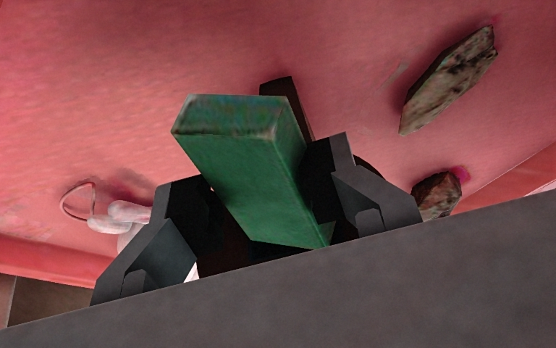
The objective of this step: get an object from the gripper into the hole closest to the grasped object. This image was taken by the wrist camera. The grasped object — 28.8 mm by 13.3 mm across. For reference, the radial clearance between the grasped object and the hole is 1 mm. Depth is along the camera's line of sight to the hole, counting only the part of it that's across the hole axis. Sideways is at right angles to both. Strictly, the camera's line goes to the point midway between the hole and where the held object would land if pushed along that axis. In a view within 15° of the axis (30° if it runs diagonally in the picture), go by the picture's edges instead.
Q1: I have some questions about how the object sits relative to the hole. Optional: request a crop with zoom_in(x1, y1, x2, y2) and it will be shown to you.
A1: zoom_in(180, 50, 420, 290)
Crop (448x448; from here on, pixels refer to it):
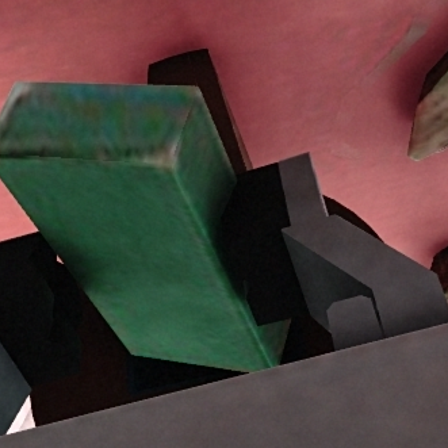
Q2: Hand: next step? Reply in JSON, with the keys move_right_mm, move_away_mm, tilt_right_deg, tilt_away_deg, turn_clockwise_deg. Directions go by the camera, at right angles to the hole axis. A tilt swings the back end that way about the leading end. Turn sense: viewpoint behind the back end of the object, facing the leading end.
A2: {"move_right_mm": -0.3, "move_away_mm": 0.1, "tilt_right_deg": 0, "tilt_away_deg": 0, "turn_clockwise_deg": -22}
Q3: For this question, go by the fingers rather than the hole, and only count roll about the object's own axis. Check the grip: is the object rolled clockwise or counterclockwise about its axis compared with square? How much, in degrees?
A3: Clockwise, 24°
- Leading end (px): (211, 334)
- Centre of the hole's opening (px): (211, 337)
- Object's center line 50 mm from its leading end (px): (117, 172)
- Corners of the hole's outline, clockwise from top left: (130, 320), (285, 284), (298, 355), (134, 391)
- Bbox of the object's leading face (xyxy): [130, 294, 294, 378]
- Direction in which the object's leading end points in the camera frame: [0.29, 0.55, 0.79]
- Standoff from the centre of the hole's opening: 1.1 mm
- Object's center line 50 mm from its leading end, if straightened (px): (118, 173)
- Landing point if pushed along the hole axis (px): (212, 337)
